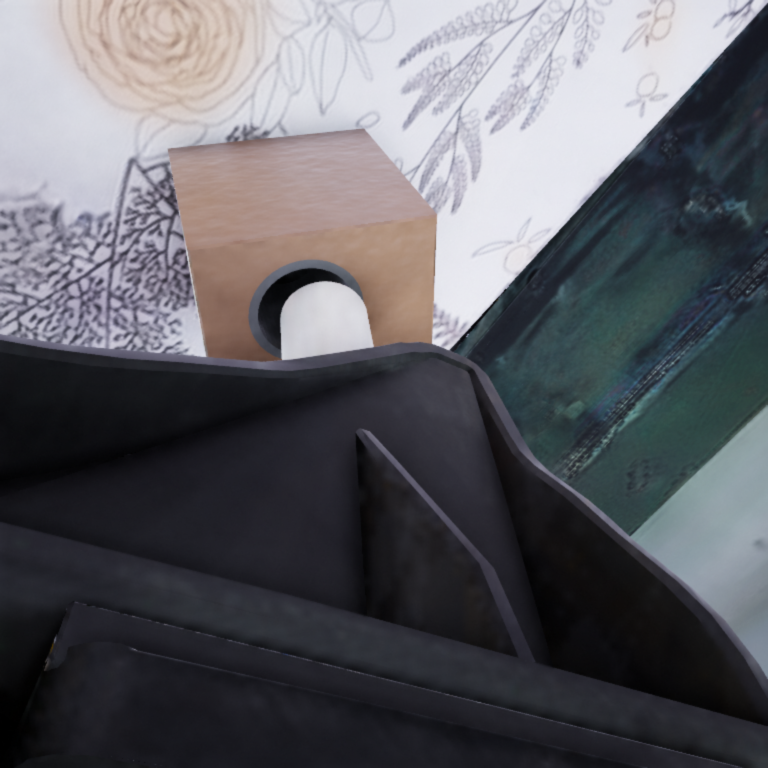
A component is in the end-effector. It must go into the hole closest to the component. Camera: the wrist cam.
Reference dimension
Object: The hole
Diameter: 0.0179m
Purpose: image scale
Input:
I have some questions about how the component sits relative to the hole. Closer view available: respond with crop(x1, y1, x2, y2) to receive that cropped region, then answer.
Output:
crop(210, 220, 410, 420)
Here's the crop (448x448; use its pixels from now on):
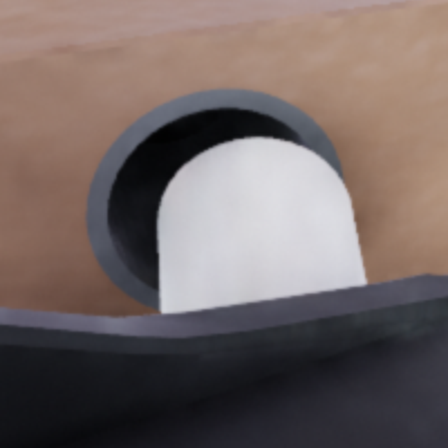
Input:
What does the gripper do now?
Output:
Tilt the component's back end 10 degrees right, pivoting on its leading end. Move the component 2.5 mm left. Then push it straight in.
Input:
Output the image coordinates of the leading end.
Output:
(254, 215)
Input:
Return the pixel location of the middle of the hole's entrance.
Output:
(217, 207)
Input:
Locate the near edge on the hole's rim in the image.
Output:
(178, 118)
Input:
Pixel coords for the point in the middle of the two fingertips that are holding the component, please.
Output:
(339, 364)
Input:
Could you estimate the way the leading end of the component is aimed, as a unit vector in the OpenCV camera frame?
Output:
[-0.13, -0.64, 0.76]
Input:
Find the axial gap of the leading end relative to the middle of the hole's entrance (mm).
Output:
3.1 mm
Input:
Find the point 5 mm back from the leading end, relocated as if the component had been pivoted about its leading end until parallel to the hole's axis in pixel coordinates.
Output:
(269, 247)
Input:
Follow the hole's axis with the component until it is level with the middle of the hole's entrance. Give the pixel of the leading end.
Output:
(246, 195)
